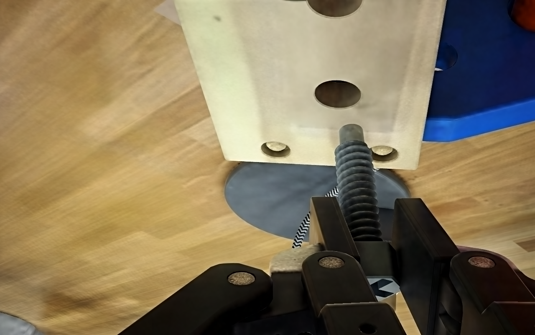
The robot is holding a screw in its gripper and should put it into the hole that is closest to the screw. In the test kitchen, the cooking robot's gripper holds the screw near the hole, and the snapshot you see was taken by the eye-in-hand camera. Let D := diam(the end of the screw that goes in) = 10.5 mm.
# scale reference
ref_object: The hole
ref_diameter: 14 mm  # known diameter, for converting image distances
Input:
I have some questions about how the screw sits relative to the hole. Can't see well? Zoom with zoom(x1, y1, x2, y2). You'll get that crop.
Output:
zoom(230, 10, 470, 250)
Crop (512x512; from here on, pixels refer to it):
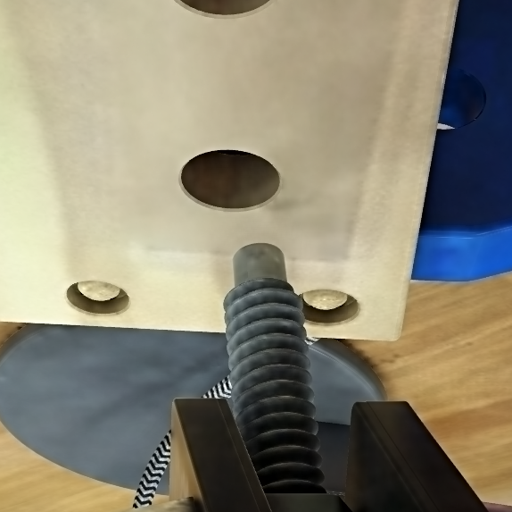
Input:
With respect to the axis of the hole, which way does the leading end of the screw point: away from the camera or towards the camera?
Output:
Away
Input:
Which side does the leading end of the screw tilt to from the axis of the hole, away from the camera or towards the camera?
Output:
Away
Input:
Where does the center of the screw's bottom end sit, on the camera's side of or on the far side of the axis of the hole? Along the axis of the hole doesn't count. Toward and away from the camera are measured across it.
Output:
Far side
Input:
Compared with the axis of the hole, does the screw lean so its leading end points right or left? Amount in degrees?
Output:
Left, 8°
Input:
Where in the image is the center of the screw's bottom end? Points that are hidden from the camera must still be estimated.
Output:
(257, 256)
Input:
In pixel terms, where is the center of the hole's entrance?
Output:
(230, 181)
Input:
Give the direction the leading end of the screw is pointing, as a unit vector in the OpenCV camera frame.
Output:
[-0.02, -0.85, 0.53]
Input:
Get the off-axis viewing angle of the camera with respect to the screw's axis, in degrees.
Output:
55°
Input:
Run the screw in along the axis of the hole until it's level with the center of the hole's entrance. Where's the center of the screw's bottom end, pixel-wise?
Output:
(261, 209)
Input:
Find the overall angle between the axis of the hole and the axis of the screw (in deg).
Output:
8°
